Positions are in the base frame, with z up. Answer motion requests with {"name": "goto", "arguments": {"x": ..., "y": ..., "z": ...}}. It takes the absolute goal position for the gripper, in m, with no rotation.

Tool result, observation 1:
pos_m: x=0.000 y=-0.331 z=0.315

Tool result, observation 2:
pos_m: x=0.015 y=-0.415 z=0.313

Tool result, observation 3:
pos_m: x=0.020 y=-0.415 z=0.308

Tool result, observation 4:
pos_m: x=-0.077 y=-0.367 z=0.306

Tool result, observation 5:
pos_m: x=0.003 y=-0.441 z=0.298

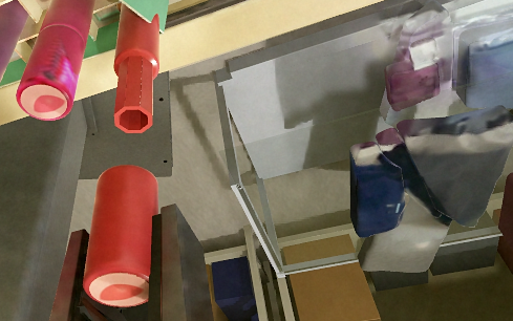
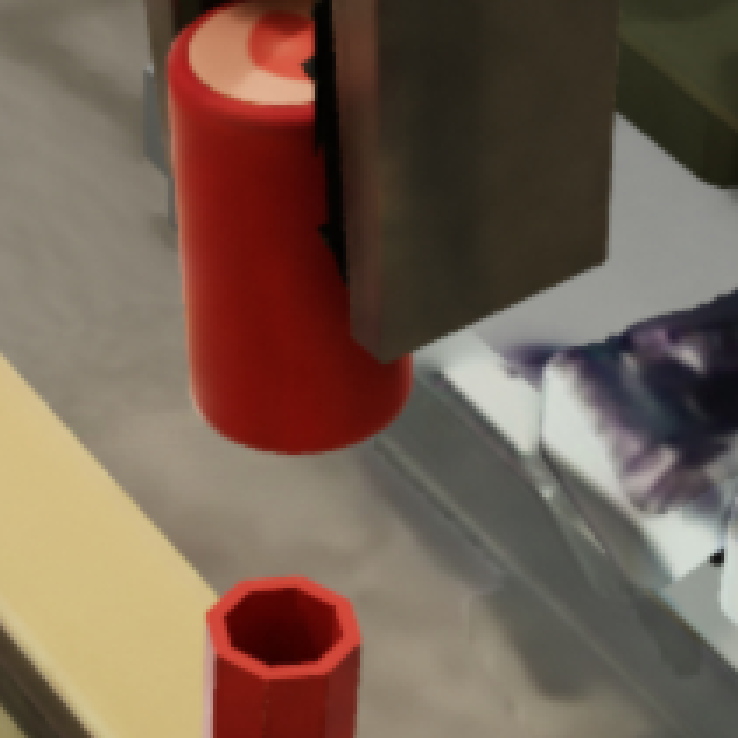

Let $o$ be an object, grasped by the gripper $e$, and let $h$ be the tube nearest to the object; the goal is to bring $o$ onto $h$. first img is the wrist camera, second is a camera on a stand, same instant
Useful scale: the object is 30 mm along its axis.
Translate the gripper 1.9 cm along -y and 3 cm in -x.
{"name": "goto", "arguments": {"x": -0.027, "y": -0.460, "z": 0.298}}
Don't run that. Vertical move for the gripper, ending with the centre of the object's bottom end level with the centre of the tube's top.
{"name": "goto", "arguments": {"x": 0.003, "y": -0.441, "z": 0.273}}
